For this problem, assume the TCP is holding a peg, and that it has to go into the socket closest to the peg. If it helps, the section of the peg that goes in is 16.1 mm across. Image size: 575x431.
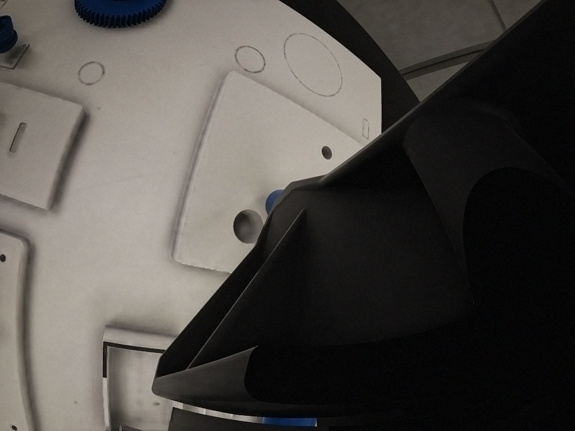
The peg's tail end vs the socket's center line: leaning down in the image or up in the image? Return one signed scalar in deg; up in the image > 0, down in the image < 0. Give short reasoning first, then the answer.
Leading end at [280, 205]
10 mm back along its center line: [288, 207]
If it were straight, that would be at [293, 203]
The difference has a component of 3.2 px down in the image
At about 2.2 px/mm, that's 3.2 / 2.2 = 1.5 mm
Its tail end leans asin(1.5 / 10) = 9° that way, so its leading end points up in the image
So: -9

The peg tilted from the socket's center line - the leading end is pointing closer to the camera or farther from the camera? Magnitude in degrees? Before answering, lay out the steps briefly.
If it were straight, the peg would be seen about 35° from end-on
It's seen about 19° from end-on
Its tail end leans 35 - 19 = 16° closer to the camera, so its leading end points farther from the camera
So: 16° farther

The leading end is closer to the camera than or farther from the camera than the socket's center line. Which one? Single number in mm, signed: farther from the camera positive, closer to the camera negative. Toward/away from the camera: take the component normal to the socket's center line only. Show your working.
Leading end at [280, 205], socket at [249, 226]
Gap along the axis ≈ 10.6 mm
Pushed straight in, it lands at [269, 207]
Its miss has a component of 22.8 px farther from the camera
Scale that way ≈ 1.71 px/mm
Offset = 22.8 / 1.71 = 13.3 mm
So: 13.3

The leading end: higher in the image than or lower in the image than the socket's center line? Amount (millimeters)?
7.9 mm higher
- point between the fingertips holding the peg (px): [303, 201]
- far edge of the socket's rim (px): [263, 224]
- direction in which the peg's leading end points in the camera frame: [-0.34, -0.11, 0.93]
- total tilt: 18°
